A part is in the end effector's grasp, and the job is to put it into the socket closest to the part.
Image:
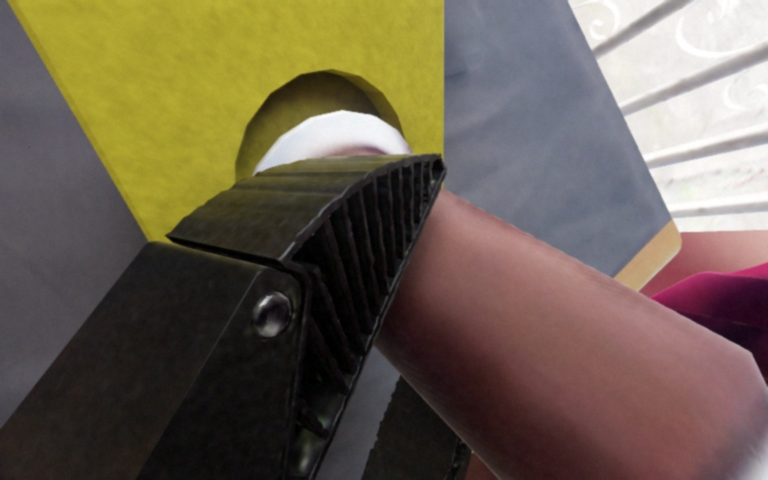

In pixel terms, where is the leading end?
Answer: (341, 211)

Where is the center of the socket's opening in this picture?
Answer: (337, 180)

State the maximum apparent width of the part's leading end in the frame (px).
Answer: 192

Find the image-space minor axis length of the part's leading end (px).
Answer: 155

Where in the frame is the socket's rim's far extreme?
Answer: (396, 210)

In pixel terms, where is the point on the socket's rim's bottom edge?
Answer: (297, 269)

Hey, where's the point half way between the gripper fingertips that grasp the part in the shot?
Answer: (440, 234)

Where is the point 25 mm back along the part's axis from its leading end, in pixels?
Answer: (376, 238)

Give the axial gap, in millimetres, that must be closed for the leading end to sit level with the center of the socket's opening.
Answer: 7 mm

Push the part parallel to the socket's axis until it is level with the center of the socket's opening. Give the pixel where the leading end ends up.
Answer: (331, 206)

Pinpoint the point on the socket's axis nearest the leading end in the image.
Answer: (346, 184)

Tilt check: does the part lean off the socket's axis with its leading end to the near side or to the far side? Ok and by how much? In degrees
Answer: 1° to the far side

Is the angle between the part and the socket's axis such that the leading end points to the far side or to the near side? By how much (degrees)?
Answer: 1° to the far side

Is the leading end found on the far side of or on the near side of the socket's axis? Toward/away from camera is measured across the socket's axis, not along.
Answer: far side

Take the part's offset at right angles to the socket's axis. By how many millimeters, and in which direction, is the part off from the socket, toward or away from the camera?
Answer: 3 mm away from the camera
